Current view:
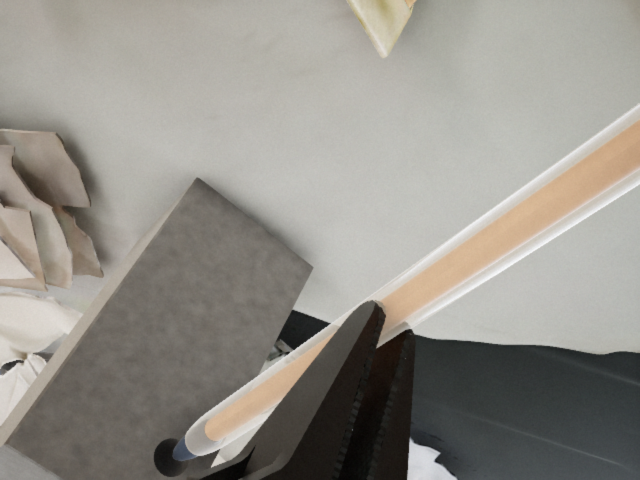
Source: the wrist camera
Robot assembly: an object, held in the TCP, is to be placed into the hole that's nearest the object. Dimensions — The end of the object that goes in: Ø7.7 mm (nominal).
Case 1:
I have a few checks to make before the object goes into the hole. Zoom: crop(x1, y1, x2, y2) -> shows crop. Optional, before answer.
crop(150, 360, 270, 480)
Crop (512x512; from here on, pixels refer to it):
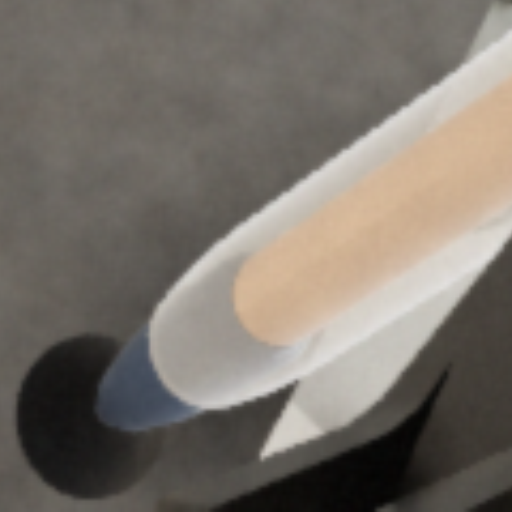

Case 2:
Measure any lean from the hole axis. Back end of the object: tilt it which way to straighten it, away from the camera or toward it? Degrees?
Toward the camera, 6°

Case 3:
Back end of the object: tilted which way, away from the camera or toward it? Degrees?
Away from the camera, 6°

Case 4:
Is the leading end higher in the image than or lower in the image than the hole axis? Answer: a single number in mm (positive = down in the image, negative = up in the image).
0.1

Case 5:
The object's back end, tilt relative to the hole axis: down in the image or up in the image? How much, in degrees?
Up, 6 degrees

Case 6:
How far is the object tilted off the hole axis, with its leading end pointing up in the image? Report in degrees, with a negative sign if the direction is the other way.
-6

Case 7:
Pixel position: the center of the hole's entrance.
[92, 416]

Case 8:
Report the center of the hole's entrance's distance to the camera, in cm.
17.9 cm

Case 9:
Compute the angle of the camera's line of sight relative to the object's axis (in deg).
30 degrees

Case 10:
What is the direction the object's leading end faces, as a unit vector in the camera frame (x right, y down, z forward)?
[-0.57, 0.49, 0.66]

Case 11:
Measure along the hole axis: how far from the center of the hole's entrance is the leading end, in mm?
2.9 mm

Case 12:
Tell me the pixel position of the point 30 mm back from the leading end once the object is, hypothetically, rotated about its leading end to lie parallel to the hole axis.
[366, 307]
